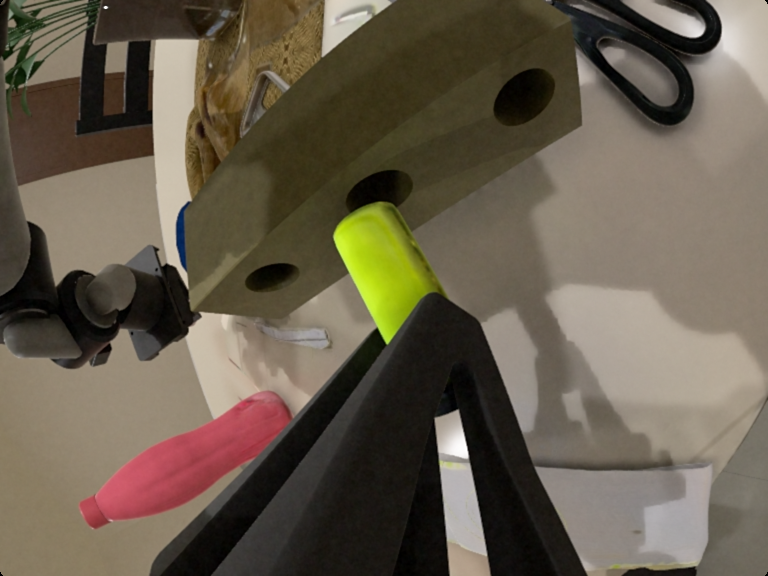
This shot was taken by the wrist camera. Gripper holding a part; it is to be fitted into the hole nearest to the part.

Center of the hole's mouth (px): (380, 195)
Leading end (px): (363, 220)
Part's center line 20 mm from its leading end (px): (402, 291)
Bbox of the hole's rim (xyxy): [345, 169, 413, 217]
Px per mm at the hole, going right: 3.8
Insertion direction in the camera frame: [-0.34, -0.87, 0.35]
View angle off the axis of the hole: 55°
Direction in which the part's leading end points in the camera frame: [-0.46, -0.87, 0.19]
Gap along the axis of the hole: 0.66 cm
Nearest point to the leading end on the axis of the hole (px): (388, 214)
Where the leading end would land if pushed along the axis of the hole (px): (355, 200)
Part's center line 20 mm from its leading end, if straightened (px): (392, 292)
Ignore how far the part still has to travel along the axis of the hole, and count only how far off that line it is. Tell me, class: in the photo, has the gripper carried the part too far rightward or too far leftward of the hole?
It has carried it too far leftward.
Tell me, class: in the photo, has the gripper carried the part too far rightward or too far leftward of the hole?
It has carried it too far leftward.
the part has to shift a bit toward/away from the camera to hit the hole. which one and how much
away, 2.0 mm
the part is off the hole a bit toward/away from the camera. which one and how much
toward, 2.0 mm
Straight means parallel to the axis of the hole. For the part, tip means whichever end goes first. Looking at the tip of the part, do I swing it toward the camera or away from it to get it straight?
Away
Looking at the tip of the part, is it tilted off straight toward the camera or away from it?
Toward
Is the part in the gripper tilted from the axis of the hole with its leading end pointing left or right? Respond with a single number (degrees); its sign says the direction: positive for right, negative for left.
-6
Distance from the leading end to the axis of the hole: 0.68 cm
